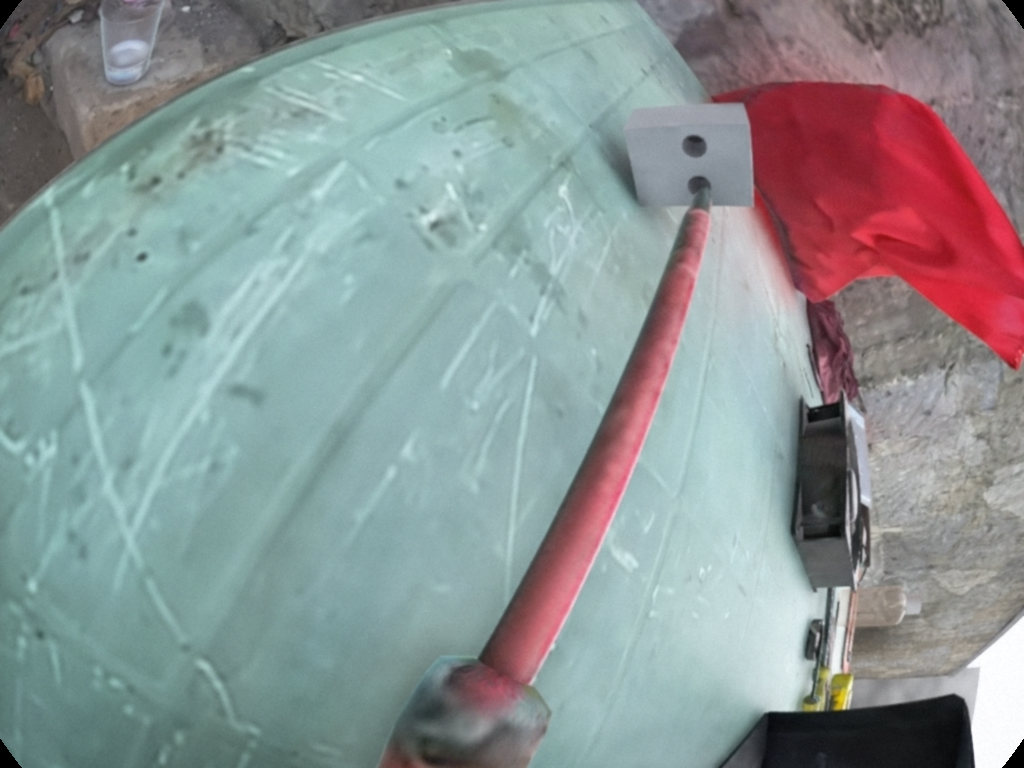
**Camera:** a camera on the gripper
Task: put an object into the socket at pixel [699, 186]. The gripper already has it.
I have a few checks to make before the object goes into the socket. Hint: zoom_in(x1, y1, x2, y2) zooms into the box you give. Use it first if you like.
zoom_in(650, 90, 790, 230)
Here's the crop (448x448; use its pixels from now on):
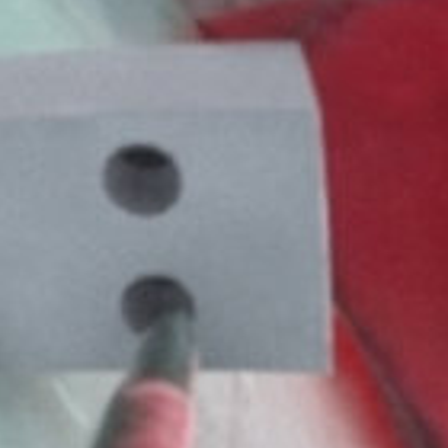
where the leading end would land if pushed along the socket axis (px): (179, 252)
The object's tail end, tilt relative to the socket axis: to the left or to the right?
left
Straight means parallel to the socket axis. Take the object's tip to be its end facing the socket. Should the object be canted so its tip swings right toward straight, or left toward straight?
Left
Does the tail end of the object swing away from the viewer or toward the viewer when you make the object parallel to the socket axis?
away
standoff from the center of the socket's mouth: 0.019 m
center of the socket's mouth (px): (158, 309)
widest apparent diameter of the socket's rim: 78 px
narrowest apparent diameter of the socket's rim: 66 px
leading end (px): (177, 322)
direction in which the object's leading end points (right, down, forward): [0.46, -0.73, 0.50]
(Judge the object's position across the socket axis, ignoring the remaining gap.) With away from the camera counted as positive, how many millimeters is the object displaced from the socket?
-8 mm
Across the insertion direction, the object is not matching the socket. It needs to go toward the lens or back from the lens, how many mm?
Back from the lens, 8 mm.
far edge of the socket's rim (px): (156, 342)
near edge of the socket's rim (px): (159, 274)
